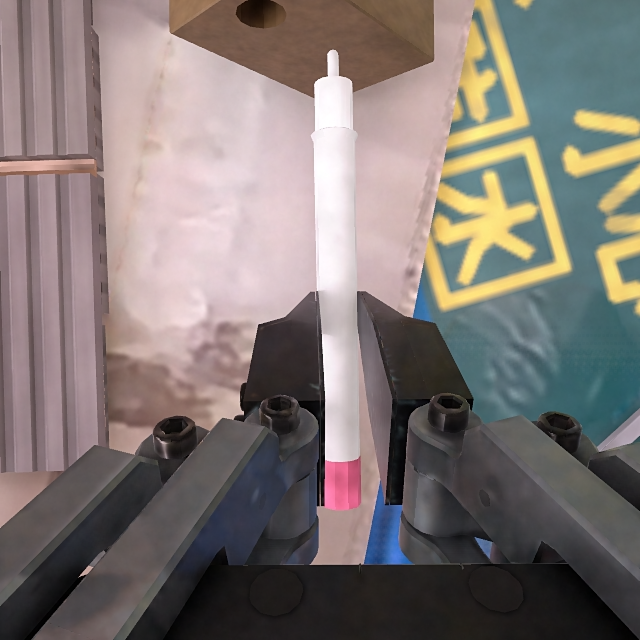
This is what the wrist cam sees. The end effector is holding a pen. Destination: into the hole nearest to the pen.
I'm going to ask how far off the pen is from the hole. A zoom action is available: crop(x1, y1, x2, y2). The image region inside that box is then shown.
crop(200, 0, 470, 270)
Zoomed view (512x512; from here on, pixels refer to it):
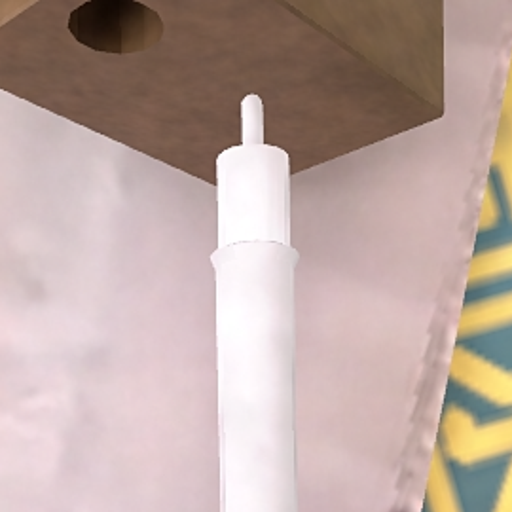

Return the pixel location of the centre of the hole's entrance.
(116, 27)

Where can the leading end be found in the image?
(251, 95)

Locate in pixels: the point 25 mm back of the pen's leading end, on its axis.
(255, 285)

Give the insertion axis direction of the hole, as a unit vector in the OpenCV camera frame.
[-0.01, -1.00, 0.01]

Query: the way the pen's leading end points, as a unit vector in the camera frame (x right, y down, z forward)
[-0.02, -1.00, -0.02]

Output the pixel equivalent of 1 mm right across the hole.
7.8

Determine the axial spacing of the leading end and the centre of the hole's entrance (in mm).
8

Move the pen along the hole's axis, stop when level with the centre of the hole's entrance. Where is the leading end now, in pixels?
(251, 37)

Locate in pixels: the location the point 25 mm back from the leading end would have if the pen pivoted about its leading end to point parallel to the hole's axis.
(253, 284)

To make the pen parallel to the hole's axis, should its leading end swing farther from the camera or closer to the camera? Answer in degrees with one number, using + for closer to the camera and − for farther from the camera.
-2

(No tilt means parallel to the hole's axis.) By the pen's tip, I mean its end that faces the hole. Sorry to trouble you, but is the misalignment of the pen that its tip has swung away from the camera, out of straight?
No

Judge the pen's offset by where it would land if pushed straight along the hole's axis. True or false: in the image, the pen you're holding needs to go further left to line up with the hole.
True

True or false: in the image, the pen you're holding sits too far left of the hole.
False

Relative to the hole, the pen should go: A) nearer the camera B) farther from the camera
A

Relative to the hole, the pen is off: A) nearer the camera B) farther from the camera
B

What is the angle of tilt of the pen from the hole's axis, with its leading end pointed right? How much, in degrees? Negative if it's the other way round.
-1

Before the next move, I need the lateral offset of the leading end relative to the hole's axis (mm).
18
